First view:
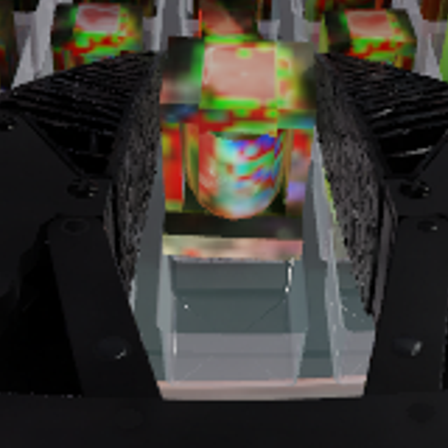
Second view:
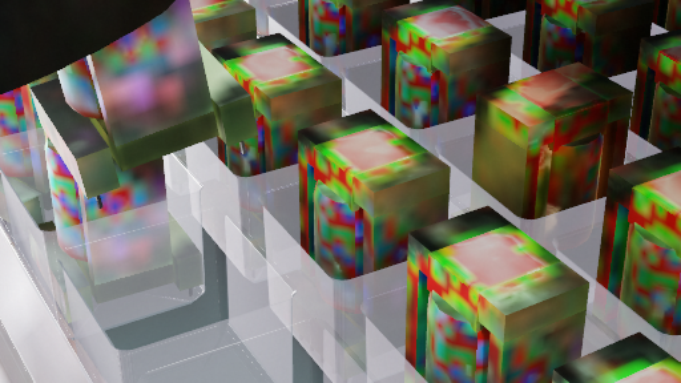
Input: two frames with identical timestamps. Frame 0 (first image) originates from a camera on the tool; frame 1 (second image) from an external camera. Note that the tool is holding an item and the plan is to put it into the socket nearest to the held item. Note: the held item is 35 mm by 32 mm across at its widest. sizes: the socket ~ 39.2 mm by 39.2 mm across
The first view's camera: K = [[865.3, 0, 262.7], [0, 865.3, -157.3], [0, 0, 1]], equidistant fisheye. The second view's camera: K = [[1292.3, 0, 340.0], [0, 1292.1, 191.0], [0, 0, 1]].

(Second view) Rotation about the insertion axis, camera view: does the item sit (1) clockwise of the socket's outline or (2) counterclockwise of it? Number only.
1
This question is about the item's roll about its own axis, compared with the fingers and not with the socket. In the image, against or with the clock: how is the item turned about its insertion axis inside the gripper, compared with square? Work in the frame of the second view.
with the clock
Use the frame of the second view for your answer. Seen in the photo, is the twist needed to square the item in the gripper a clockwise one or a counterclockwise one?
It's a counterclockwise twist.
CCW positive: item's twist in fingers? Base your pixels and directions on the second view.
-2°
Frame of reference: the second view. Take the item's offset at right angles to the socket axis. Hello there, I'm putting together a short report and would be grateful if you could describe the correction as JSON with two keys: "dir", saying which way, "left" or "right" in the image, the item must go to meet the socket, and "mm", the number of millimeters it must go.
{"dir": "right", "mm": 2.2}
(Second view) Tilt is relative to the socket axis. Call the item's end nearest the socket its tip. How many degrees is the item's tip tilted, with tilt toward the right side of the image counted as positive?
8°
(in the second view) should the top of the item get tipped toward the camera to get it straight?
no
